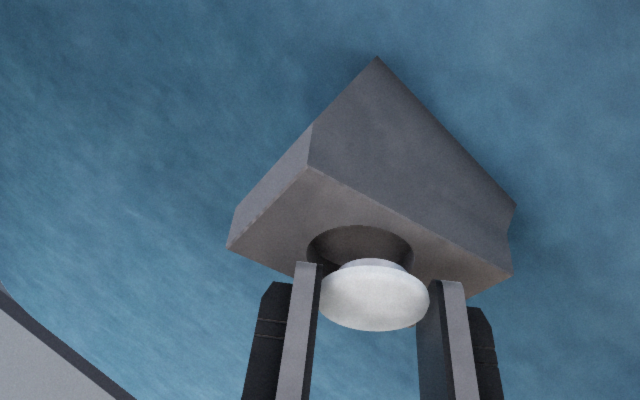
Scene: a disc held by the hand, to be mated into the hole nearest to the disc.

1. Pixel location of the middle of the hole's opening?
[359, 258]

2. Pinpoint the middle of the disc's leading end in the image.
[372, 278]

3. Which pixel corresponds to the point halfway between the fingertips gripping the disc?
[371, 312]

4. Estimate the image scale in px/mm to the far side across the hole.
2.0

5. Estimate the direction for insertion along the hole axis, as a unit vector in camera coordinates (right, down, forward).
[0.09, -0.75, 0.65]

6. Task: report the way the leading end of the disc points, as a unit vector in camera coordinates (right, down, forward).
[0.09, -0.77, 0.63]

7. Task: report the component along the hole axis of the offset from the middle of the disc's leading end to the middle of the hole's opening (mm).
10

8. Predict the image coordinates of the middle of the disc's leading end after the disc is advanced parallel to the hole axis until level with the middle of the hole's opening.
[373, 248]

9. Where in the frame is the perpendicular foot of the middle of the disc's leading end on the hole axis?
[358, 288]

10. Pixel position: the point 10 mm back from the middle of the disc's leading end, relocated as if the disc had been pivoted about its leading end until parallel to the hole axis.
[371, 311]

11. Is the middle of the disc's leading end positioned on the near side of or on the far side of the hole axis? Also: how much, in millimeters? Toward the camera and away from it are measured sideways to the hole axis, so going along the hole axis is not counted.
5 mm to the near side

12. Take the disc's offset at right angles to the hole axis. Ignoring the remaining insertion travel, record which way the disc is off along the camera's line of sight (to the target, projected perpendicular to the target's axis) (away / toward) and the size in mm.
Toward, 5 mm

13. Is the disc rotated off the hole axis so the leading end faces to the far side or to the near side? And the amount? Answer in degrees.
1.3 degrees to the near side

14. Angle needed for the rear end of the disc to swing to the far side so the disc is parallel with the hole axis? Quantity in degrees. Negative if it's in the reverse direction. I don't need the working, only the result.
-1.3

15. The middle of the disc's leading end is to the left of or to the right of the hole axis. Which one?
right

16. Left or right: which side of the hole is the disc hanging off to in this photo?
right
